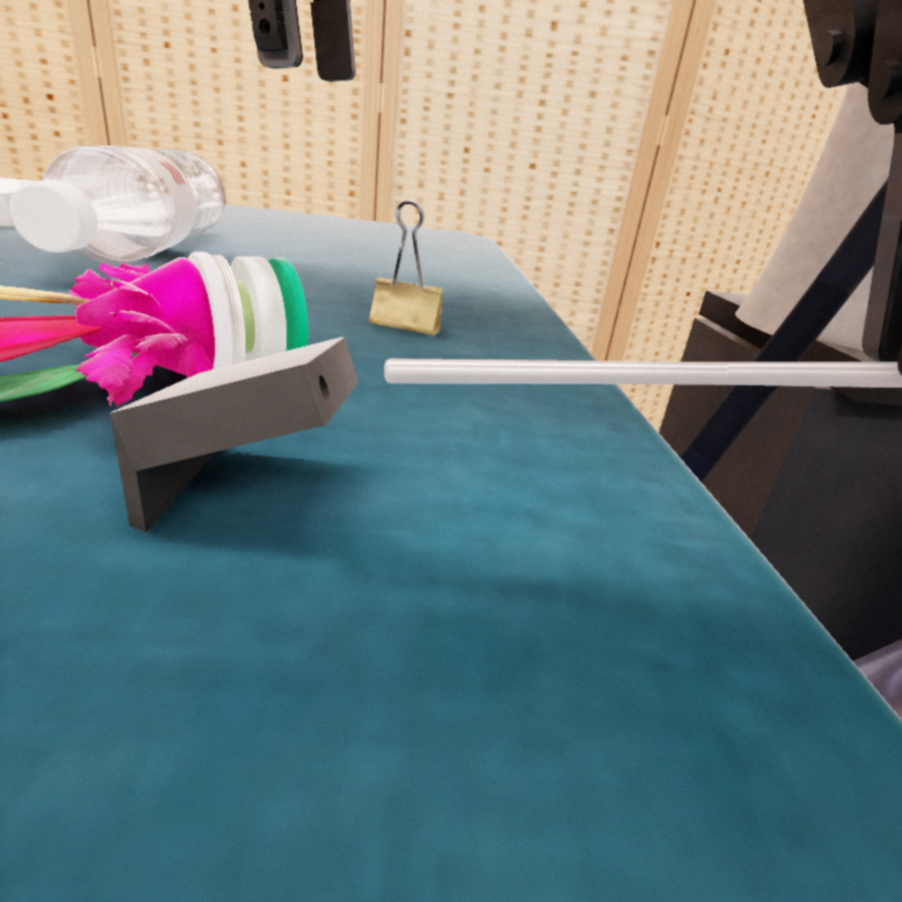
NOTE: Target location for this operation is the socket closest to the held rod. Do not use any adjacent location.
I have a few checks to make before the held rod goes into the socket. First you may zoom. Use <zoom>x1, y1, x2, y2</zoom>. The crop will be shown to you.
<zoom>220, 280, 520, 580</zoom>
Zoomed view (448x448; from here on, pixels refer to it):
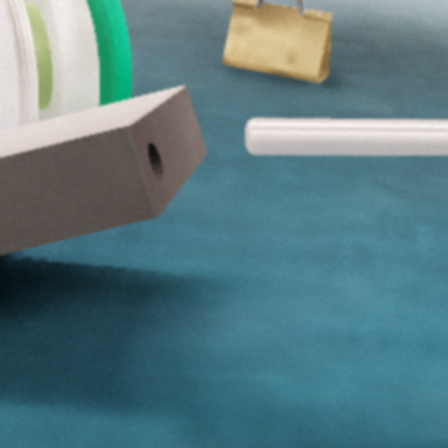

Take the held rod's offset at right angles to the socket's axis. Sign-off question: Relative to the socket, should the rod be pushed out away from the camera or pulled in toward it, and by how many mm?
Out away from the camera, 7 mm

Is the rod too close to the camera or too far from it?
Too close

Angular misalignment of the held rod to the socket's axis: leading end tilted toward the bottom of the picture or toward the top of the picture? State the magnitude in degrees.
up, 14°

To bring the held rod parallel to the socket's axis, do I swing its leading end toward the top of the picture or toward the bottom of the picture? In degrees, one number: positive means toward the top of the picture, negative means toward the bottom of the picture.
-14
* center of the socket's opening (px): (156, 162)
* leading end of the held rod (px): (247, 136)
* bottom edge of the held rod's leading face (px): (247, 154)
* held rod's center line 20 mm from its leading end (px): (412, 137)
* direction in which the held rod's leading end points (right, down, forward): [-1.00, -0.02, 0.08]
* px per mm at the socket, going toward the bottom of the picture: 7.7

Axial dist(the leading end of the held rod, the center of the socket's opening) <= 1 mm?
no
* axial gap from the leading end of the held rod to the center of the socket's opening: 14 mm
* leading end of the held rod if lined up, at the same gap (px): (256, 137)
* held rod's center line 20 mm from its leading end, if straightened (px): (408, 96)
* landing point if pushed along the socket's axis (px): (140, 162)
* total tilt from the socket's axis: 14°
